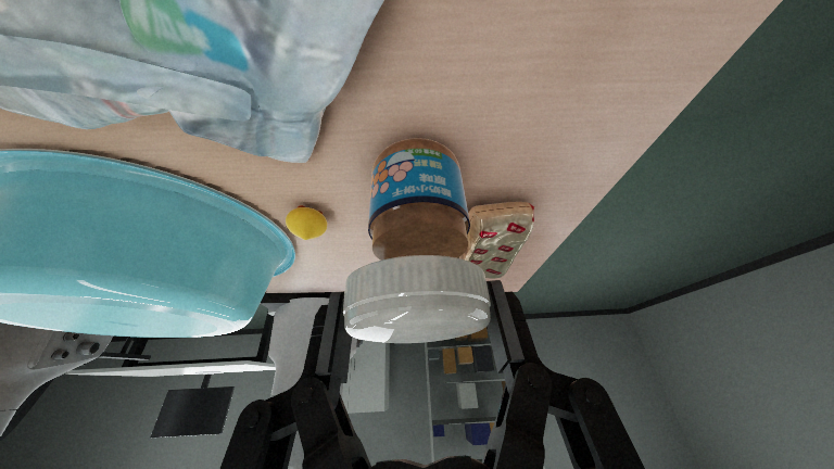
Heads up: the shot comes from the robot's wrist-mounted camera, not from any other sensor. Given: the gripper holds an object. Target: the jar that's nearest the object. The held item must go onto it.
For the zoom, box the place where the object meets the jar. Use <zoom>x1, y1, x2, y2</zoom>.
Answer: <zoom>190, 60, 520, 390</zoom>
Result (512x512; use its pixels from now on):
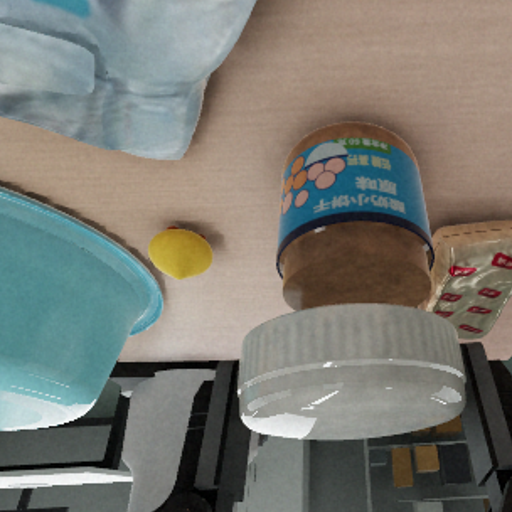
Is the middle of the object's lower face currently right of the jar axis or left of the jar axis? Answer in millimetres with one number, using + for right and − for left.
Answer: -3.7
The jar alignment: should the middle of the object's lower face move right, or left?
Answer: right
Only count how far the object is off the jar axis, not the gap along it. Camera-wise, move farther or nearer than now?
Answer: Farther
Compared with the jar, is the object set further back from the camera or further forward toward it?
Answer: Further forward
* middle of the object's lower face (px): (350, 347)
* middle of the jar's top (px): (357, 294)
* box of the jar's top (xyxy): [282, 254, 431, 323]
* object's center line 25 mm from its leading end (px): (354, 426)
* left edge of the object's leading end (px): (244, 353)
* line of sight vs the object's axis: 71 deg
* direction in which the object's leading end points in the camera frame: [-0.06, -0.87, 0.49]
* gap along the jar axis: 30.5 mm
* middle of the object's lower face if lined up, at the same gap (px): (361, 366)
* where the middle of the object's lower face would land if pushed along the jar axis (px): (346, 268)
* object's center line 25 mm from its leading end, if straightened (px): (353, 426)
